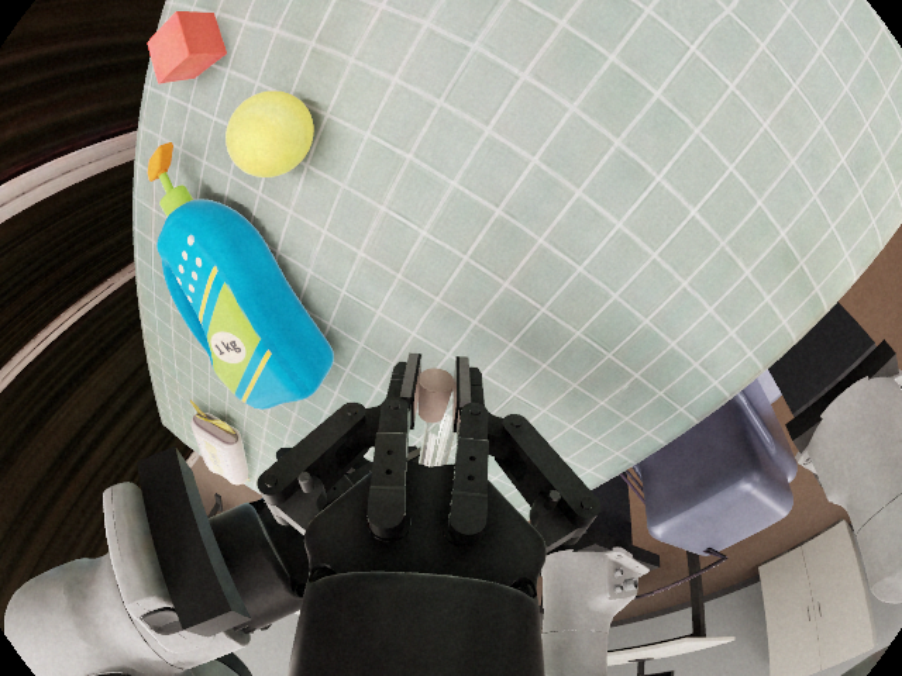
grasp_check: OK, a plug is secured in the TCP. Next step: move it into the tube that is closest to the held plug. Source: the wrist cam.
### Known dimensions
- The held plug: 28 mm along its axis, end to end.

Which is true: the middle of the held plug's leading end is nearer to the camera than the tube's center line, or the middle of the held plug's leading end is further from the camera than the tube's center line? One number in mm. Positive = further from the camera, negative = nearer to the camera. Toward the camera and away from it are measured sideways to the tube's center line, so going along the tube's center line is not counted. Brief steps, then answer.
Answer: Leading end at (431, 413), tube at (441, 424)
Gap along the axis ≈ 4.5 mm
Pushed straight in, it lands at (430, 418)
Its miss has a component of 3.6 px further from the camera
Scale that way ≈ 1.31 px/mm
Offset = 3.6 / 1.31 = 2.7 mm
Final answer: 2.7
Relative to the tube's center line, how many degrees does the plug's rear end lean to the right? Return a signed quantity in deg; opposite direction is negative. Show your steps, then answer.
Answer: Leading end at (431, 413)
20 mm back along its center line: (435, 389)
If it were straight, that would be at (435, 390)
The difference has a component of 0.4 px to the left
At about 1.82 px/mm, that's 0.4 / 1.82 = 0.2 mm
Its rear end leans asin(0.2 / 20) = 1° that way, so its leading end points to the right
Final answer: -1
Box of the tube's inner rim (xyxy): [427, 413, 455, 435]
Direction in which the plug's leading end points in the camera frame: [-0.14, 0.80, 0.58]
